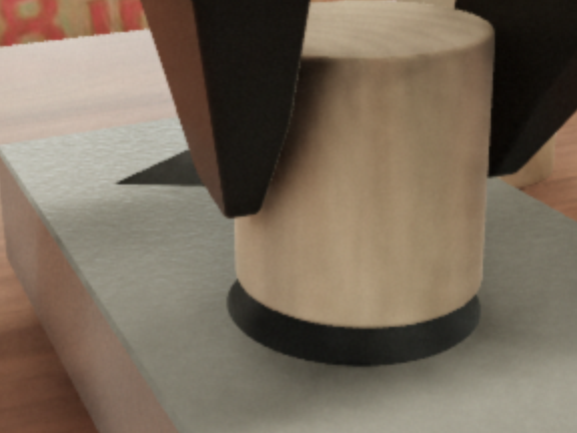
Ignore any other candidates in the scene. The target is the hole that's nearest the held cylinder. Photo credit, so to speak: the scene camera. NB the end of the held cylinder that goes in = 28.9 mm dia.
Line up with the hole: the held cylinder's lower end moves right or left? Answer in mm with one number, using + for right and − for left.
-0.6
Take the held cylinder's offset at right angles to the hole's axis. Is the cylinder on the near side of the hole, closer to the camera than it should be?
Yes
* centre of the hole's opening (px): (351, 300)
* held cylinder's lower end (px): (356, 272)
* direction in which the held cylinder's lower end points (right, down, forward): [0.04, 0.94, 0.34]
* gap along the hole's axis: 5.1 mm
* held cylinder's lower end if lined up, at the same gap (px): (351, 262)
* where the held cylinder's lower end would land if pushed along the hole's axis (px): (355, 310)
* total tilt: 1°
